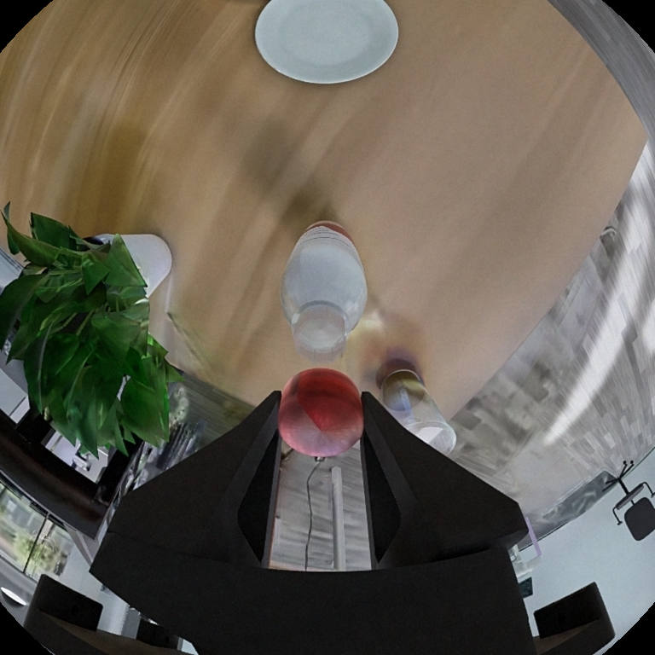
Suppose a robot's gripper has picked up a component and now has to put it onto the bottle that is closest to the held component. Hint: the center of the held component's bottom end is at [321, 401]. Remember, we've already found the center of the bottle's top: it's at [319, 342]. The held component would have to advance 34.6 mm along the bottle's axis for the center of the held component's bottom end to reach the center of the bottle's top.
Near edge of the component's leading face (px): [322, 367]
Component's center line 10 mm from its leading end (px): [321, 417]
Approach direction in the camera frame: [0.01, -0.47, 0.88]
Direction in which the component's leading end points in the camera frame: [-0.01, -0.42, 0.91]
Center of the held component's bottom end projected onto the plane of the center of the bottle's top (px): [322, 354]
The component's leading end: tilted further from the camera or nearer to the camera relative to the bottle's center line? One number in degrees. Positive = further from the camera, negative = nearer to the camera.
3
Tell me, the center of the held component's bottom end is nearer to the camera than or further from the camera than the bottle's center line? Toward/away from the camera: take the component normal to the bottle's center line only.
Further
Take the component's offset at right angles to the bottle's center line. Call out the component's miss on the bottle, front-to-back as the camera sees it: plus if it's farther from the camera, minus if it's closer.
+7 mm
